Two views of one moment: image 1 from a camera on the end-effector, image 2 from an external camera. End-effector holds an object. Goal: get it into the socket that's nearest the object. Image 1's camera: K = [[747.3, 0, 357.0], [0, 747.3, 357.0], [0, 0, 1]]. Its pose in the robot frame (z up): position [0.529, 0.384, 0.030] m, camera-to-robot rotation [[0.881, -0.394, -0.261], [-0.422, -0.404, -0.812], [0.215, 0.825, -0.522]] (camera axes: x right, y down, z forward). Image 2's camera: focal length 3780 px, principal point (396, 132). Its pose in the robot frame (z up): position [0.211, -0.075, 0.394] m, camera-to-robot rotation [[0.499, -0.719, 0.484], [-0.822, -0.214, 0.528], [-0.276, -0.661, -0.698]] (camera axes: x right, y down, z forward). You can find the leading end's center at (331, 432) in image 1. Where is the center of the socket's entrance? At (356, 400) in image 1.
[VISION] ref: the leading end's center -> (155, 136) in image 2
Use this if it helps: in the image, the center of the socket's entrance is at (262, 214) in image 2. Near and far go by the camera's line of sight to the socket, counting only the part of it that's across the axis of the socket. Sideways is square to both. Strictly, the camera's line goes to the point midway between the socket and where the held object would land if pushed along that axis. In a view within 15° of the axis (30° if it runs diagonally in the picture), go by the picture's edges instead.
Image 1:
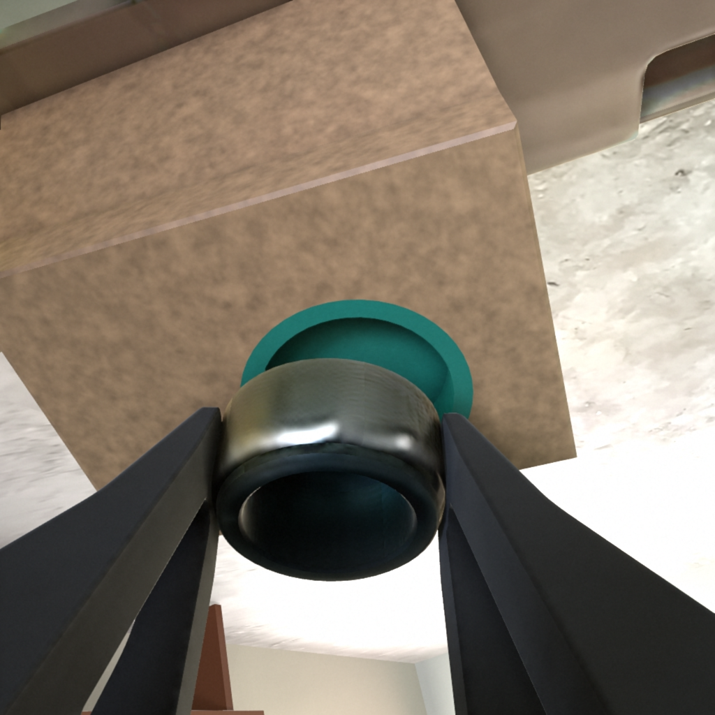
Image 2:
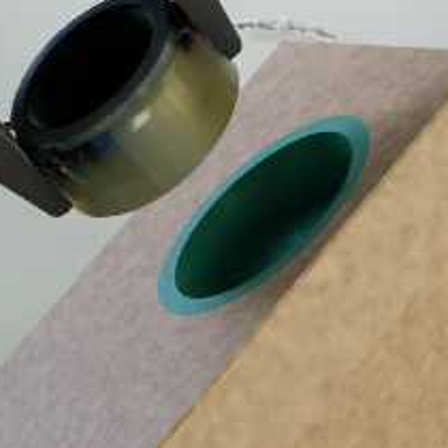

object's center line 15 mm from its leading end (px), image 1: (328, 509)
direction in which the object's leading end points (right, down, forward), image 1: [0.01, -0.69, 0.73]

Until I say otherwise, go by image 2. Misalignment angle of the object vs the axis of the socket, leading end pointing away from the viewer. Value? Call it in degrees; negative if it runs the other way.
9

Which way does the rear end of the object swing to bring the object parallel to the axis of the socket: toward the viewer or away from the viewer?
away
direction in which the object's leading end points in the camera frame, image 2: [0.56, 0.63, 0.54]
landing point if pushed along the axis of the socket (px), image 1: (334, 364)

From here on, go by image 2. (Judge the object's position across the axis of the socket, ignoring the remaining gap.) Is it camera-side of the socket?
No.

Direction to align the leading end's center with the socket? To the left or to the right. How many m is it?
right, 0.0042 m
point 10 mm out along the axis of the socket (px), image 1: (357, 434)
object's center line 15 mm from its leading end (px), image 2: (99, 77)
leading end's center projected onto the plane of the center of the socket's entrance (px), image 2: (230, 217)
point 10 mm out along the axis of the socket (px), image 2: (224, 172)
